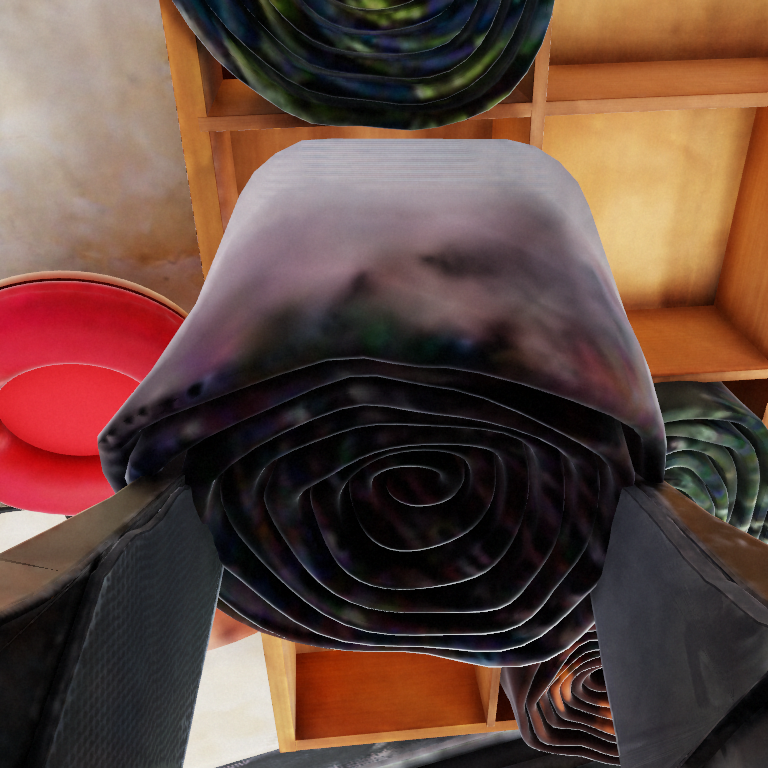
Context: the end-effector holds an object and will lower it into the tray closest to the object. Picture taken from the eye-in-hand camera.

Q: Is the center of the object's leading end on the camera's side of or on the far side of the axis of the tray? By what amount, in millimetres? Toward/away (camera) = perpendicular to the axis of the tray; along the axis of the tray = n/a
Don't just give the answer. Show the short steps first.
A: Leading end at (408, 302), tray at (378, 272)
Gap along the axis ≈ 34.2 mm
Pushed straight in, it lands at (394, 246)
Its miss has a component of 22.1 px towards the camera
Scale that way ≈ 3.38 px/mm
Offset = 22.1 / 3.38 = 6.5 mm
So: 6.5 mm to the camera's side
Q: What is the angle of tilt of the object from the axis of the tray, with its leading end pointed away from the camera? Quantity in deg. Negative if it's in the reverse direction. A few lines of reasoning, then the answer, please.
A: Leading end at (408, 302)
50 mm back along its center line: (403, 455)
If it were straight, that would be at (439, 424)
The difference has a component of 26.1 px away from the camera
At about 4.35 px/mm, that's 26.1 / 4.35 = 6.0 mm
Its back end leans asin(6.0 / 50) = 7° that way, so its leading end points towards the camera
So: -7
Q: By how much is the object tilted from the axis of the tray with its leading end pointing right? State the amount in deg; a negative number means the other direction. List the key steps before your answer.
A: Leading end at (408, 302)
50 mm back along its center line: (403, 455)
If it were straight, that would be at (439, 424)
The difference has a component of 41.2 px left
At about 5.44 px/mm, that's 41.2 / 5.44 = 7.6 mm
Its back end leans asin(7.6 / 50) = 9° that way, so its leading end points right
So: +9
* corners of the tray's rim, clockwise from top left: (208, 130), (534, 115), (513, 386), (246, 404)
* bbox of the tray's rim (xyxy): [208, 115, 534, 404]
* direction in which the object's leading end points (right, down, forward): [0.04, -0.65, 0.76]
